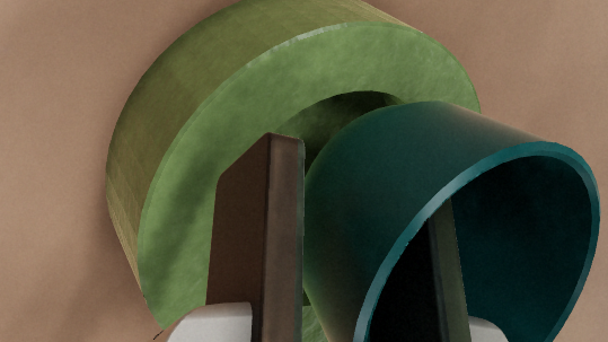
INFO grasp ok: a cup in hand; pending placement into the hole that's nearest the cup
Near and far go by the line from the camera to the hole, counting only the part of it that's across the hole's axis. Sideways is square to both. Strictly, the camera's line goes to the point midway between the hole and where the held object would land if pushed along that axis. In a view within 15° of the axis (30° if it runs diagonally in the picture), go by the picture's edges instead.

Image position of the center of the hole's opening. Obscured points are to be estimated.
(341, 200)
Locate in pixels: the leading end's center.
(379, 186)
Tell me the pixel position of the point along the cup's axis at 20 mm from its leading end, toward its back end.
(424, 228)
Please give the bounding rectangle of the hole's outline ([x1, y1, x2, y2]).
[223, 90, 436, 307]
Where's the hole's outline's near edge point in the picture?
(269, 135)
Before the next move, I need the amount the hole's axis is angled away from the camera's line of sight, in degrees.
42.9
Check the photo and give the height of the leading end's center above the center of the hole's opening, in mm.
7.3
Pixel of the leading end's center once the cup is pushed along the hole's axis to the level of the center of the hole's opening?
(364, 173)
